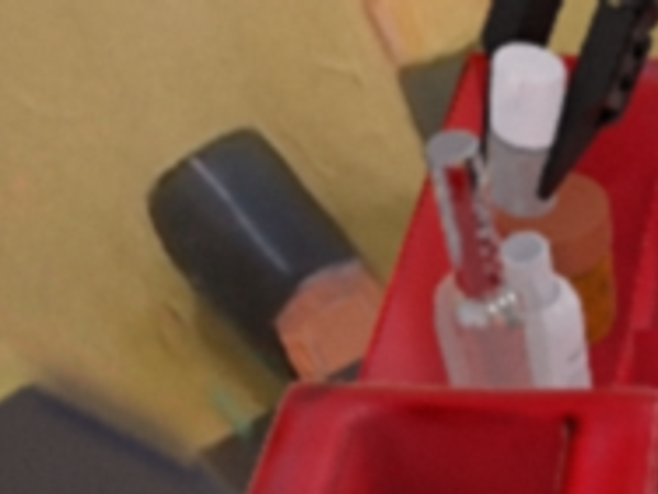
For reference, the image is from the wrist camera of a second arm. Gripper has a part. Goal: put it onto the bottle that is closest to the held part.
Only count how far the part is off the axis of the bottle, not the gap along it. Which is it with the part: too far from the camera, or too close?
Too close to the camera, 3.3 mm.

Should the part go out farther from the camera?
Yes

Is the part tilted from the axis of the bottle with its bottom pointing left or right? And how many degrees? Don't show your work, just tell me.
14° left

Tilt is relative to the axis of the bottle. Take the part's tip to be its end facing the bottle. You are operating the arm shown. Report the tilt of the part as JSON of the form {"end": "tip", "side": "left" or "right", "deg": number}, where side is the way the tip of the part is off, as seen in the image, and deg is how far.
{"end": "tip", "side": "left", "deg": 14}

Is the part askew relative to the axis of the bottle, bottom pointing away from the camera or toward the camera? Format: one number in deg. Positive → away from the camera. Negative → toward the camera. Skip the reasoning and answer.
-2

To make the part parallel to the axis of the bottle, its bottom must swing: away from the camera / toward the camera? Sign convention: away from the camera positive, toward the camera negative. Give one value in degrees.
2

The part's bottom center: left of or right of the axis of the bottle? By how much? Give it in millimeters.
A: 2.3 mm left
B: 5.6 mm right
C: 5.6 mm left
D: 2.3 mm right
D

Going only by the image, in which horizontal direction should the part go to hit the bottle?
Leftward
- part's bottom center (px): (520, 198)
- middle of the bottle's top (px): (522, 248)
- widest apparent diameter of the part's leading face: 70 px
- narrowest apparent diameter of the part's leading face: 38 px
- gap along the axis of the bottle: 21.2 mm
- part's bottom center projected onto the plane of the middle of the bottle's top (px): (529, 253)
